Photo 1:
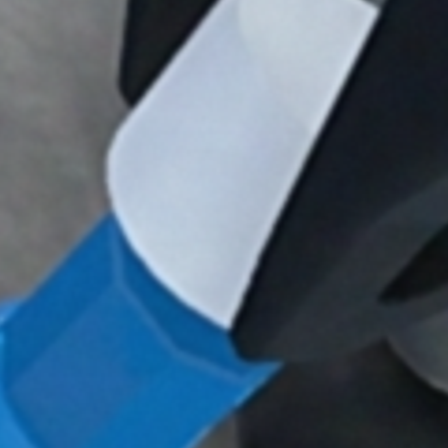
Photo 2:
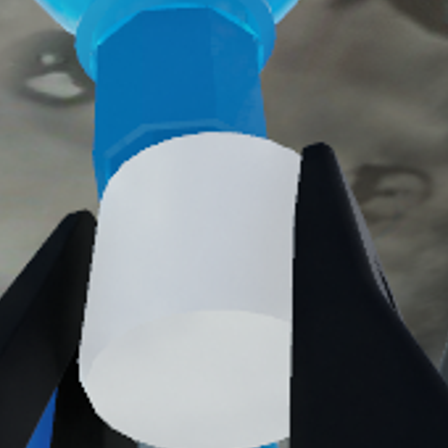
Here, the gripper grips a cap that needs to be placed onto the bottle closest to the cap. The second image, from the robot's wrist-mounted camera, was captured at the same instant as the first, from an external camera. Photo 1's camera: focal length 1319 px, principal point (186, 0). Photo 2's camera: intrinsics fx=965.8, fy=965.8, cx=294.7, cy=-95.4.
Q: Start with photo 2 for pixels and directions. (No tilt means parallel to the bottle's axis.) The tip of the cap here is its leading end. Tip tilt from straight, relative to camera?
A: 7° away from the camera.
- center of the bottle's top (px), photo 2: (182, 175)
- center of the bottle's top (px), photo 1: (199, 286)
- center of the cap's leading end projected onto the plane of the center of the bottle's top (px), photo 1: (191, 255)
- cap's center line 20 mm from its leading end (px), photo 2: (214, 353)
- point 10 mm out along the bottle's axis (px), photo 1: (257, 229)
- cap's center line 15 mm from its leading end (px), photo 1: (307, 130)
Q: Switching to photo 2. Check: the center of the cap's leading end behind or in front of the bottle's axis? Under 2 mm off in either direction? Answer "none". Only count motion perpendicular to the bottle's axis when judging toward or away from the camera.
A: none
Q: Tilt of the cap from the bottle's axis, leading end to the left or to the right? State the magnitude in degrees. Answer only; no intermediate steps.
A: right, 4°
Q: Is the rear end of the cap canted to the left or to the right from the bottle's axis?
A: left
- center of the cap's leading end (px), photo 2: (216, 214)
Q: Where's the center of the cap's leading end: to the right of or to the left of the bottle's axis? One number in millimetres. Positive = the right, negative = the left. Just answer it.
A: 4.3
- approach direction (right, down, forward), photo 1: [-0.61, 0.68, 0.41]
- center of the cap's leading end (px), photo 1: (229, 217)
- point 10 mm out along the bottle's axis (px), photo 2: (185, 239)
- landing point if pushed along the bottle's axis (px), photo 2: (213, 170)
